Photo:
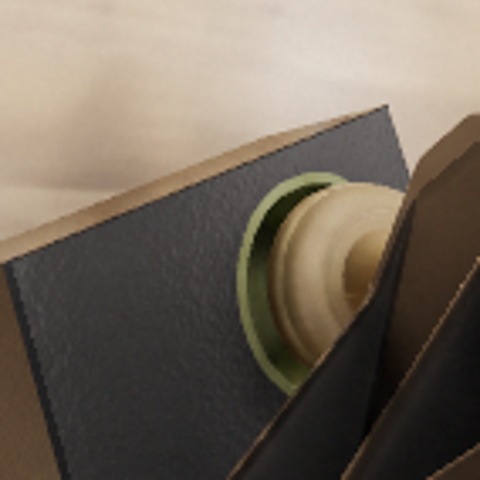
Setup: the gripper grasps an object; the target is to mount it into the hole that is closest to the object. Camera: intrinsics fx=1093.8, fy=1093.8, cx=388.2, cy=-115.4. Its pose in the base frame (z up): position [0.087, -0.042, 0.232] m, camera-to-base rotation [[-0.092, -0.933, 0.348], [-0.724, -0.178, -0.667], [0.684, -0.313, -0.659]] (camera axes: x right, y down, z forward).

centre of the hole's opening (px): x=325, y=285
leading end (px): x=349, y=281
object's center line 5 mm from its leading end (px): x=363, y=280
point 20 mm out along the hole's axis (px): x=409, y=275
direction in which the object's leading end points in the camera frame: [-0.46, 0.32, 0.83]
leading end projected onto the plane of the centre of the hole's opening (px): x=332, y=283
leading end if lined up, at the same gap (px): x=342, y=283
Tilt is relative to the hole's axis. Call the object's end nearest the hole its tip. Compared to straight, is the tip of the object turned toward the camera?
No
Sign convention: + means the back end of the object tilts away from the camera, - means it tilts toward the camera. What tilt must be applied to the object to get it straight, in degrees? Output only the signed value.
+16
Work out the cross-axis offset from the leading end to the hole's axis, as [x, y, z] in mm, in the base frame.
[-0.2, 1.6, 0.0]
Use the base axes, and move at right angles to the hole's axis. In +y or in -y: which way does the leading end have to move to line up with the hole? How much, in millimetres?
+y, 1.6 mm
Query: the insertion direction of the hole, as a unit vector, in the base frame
[0.00, 0.00, -1.00]
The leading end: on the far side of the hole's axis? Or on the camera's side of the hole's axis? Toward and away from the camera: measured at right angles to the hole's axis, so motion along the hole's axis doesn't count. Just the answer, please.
far side
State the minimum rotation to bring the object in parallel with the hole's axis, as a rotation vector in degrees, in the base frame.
[16, 2, 0]
